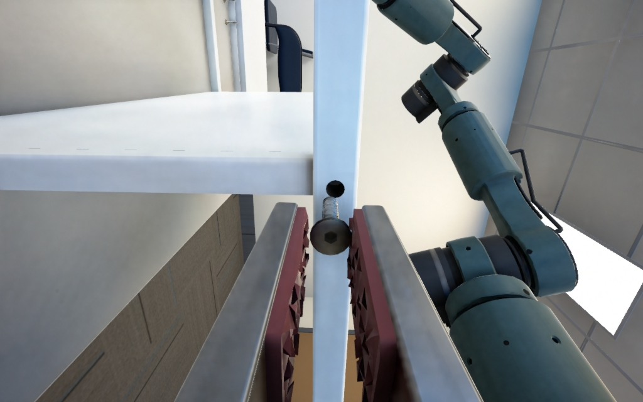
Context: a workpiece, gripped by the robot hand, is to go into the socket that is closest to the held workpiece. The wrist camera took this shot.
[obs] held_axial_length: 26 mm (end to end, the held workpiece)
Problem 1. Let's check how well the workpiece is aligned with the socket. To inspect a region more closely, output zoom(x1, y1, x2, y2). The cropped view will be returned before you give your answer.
zoom(270, 160, 380, 270)
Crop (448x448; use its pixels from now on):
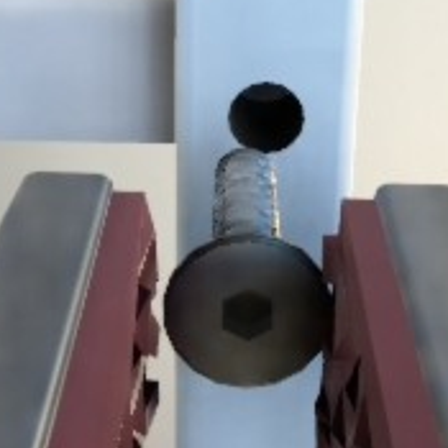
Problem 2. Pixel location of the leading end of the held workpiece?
[244, 172]
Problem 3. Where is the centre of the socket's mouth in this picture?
[266, 118]
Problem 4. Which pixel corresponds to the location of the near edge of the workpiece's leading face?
[244, 144]
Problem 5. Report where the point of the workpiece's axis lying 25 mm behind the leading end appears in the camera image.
[247, 309]
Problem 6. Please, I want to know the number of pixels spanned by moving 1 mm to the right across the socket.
11.9
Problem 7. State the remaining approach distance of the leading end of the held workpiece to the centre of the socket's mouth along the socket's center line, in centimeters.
0.48 cm
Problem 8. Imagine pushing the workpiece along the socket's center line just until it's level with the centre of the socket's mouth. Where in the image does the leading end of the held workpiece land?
[245, 150]
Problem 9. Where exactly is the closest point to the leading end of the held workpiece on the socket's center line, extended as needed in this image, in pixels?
[266, 139]
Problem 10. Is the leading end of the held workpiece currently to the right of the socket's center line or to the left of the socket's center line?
Left
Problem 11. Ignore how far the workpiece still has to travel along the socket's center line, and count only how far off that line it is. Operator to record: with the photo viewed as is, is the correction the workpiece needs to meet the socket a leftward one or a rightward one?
Rightward
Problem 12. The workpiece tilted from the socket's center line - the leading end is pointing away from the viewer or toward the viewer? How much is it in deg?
Away, 4°
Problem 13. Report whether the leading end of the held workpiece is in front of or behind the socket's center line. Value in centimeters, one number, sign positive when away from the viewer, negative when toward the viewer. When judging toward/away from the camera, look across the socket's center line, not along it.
0.29
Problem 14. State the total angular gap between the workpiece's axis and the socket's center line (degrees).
4°
